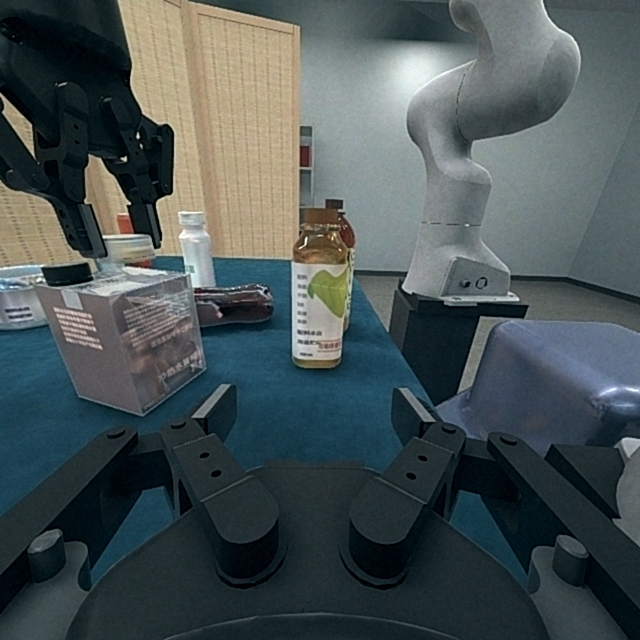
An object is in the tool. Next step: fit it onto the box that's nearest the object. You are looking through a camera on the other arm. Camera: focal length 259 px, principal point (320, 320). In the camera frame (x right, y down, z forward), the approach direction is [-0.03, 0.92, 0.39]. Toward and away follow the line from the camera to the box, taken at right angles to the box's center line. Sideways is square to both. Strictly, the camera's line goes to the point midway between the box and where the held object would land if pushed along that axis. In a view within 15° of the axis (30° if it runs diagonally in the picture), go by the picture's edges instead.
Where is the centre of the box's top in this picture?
(119, 278)
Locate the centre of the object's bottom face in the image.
(128, 259)
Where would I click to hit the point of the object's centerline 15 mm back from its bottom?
(123, 240)
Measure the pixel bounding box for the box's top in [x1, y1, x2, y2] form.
[30, 265, 190, 296]
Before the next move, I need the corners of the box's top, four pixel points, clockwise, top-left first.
(30, 284), (126, 265), (190, 273), (108, 296)
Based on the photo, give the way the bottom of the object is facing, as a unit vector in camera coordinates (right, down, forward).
[-0.01, 0.92, 0.39]
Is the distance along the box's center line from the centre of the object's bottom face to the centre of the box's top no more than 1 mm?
No
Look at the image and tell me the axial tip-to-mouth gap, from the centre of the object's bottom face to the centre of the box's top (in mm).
18 mm
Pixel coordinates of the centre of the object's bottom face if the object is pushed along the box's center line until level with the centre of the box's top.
(133, 280)
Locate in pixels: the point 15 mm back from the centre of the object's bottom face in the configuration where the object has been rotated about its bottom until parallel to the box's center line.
(123, 240)
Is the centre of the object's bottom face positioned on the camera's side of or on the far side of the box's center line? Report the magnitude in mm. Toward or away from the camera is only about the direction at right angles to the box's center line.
Hard to tell from this view: probably between 26 mm to the camera's side and 8 mm to the camera's side. A closer look or another angle would help.
